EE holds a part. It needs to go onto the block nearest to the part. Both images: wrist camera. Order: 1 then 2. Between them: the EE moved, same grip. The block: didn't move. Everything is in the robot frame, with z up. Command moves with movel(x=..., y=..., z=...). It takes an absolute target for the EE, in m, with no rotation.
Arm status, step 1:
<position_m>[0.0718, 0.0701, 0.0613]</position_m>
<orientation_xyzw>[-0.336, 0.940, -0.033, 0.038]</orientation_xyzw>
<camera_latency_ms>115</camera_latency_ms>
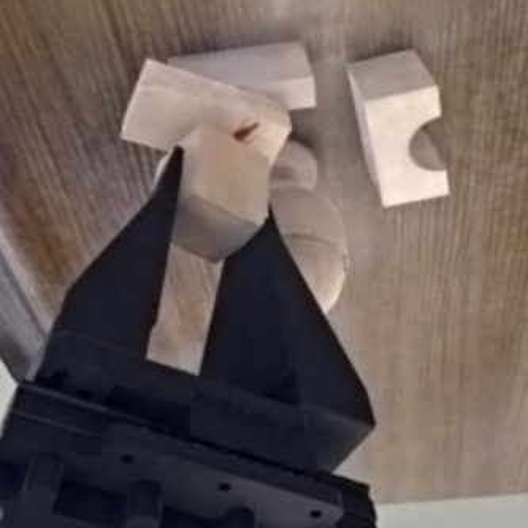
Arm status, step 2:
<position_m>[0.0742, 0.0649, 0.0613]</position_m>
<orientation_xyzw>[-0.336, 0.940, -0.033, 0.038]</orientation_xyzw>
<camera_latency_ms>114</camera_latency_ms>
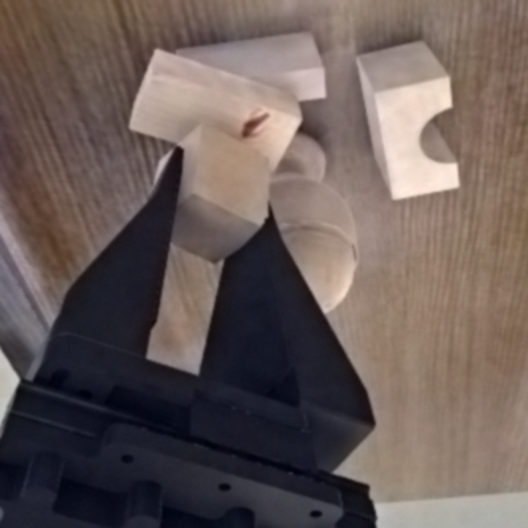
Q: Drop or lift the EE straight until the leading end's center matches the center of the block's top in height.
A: movel(x=0.0742, y=0.0649, z=0.0528)
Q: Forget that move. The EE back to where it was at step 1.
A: movel(x=0.0718, y=0.0701, z=0.0613)
